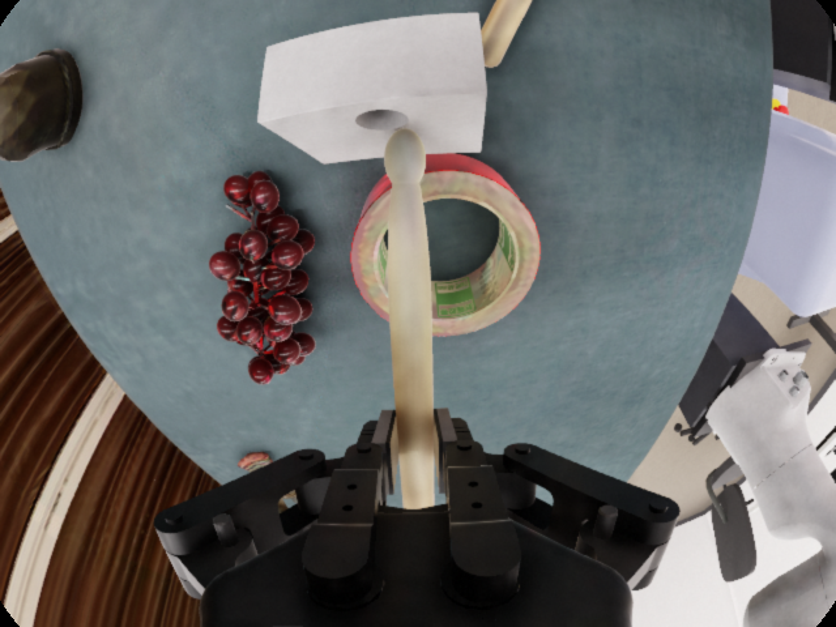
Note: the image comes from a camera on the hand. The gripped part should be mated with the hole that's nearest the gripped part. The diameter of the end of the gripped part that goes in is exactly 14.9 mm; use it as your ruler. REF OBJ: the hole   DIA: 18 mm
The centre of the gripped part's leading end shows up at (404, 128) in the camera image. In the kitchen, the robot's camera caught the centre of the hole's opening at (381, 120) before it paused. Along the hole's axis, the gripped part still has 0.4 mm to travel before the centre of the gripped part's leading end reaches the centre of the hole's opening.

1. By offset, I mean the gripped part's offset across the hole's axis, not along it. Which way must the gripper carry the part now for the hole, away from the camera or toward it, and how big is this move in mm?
Toward the camera, 6.9 mm.
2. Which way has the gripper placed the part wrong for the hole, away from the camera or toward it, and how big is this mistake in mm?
Away from the camera, 6.9 mm.
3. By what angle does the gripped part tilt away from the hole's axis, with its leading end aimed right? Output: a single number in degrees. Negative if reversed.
-1
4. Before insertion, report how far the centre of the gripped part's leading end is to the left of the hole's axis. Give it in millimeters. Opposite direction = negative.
-7.7
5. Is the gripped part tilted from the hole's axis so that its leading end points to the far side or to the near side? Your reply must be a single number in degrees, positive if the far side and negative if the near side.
-9
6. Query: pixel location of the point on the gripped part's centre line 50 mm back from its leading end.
(408, 263)
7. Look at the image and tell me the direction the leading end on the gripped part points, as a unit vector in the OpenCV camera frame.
[-0.03, -0.96, -0.29]
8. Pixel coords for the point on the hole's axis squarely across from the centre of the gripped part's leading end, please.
(381, 121)
